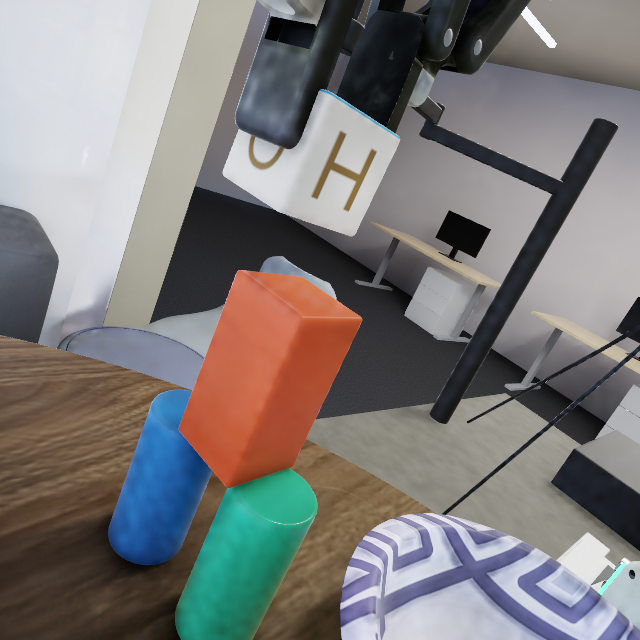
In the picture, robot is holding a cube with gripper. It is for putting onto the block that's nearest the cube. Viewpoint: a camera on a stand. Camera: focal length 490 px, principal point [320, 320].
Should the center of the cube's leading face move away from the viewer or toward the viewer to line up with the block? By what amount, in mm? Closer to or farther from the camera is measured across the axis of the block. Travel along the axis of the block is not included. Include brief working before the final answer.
Bottom at [288, 207], block at [302, 293]
Gap along the axis ≈ 21.8 mm
Pushed straight on, it lands at [261, 274]
Its miss has a component of 2.5 px away from the viewer
Scale that way ≈ 0.89 px/mm
Offset = 2.5 / 0.89 = 2.8 mm
Answer: toward, 2.8 mm

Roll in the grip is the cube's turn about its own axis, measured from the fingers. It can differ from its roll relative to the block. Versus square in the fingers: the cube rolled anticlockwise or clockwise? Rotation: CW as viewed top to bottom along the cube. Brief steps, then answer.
Across its bottom, its midline runs from [246, 192] to [323, 219]
Square in the fingers, that would run from [250, 194] to [320, 217]
So it's rolled about 6° clockwise
Answer: clockwise

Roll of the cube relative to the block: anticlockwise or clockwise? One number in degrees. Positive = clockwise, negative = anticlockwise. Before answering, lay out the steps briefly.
Across its bottom, its midline runs from [246, 192] to [323, 219]
Matched to the block, that would run from [249, 194] to [320, 217]
So it's rolled about 6° clockwise
Answer: +6

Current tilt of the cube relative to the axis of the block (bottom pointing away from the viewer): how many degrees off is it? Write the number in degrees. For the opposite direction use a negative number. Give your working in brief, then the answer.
If it were straight, the cube would be seen about 83° from end-on
It's seen about 84° from end-on
Its top leans 84 - 83 = 1° away from the viewer, so its bottom points toward the viewer
Answer: -1
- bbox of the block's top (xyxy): [235, 267, 365, 318]
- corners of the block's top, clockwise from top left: [235, 267], [302, 275], [365, 318], [302, 317]
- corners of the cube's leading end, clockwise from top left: [219, 174], [295, 202], [355, 238], [278, 212]
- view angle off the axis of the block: 74°
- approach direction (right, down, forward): [-0.39, 0.87, 0.30]
